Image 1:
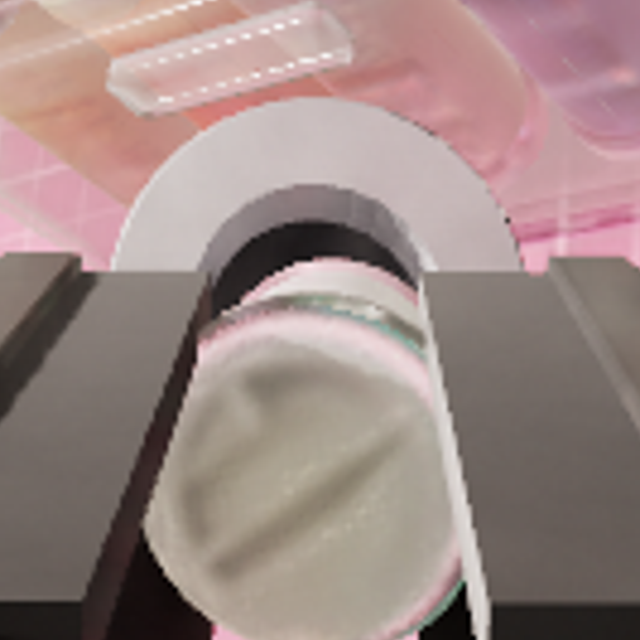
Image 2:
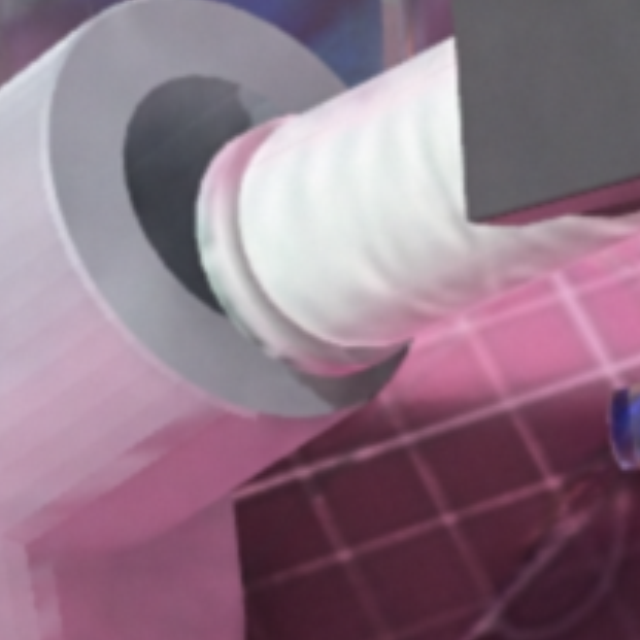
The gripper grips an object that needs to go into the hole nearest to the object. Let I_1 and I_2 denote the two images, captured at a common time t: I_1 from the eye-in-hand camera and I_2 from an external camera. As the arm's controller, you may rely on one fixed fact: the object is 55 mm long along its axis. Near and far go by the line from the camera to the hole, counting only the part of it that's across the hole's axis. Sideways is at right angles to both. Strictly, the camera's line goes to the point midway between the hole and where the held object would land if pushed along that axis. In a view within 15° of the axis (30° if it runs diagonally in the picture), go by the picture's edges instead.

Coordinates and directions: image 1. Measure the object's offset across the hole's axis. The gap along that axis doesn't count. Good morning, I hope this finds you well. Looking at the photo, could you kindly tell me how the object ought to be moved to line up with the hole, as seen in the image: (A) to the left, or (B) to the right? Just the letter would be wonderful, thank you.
A

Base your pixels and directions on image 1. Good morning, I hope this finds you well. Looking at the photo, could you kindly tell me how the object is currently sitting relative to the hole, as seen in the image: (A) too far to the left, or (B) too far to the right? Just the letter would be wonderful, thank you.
B

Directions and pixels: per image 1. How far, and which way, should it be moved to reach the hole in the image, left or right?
1 mm left

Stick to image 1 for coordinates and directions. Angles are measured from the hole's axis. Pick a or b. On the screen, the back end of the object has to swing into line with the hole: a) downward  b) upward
b

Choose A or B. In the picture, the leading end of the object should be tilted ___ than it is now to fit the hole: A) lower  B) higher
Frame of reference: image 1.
A

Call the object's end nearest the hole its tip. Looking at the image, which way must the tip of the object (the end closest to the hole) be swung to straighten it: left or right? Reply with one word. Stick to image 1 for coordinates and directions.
left

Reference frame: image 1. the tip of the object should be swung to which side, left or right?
left

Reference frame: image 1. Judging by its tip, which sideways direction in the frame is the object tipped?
Right

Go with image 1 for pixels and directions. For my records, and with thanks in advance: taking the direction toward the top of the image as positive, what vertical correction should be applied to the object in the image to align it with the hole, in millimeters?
+6 mm
